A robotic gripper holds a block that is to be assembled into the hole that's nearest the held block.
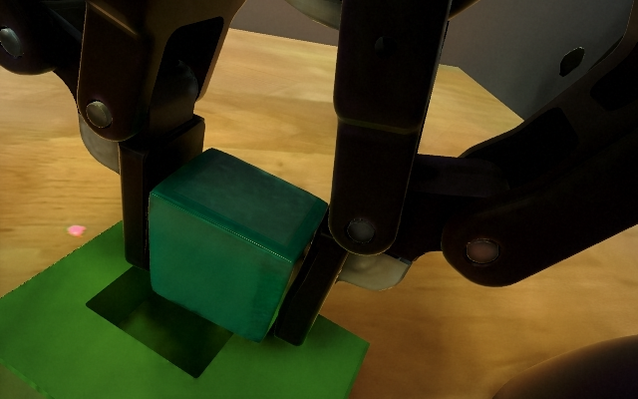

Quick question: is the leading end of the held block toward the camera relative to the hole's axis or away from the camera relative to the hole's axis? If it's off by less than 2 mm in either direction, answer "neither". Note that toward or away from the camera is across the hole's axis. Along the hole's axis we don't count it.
away
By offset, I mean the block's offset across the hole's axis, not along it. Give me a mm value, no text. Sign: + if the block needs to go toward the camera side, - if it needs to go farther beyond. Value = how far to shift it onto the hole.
4.0
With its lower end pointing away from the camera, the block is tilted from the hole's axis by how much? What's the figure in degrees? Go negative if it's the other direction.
1
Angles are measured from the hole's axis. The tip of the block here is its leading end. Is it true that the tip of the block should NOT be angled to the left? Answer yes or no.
yes
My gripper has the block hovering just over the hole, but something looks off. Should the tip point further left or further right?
Further right.
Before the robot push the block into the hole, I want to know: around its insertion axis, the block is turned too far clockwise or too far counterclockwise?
Too far counterclockwise
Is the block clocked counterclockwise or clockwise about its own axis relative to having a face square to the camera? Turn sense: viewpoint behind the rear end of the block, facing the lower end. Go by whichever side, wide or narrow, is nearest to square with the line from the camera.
clockwise
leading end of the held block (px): (228, 284)
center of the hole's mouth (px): (177, 302)
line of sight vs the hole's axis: 35°
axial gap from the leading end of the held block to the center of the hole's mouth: 2.6 mm
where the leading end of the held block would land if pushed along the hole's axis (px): (227, 290)
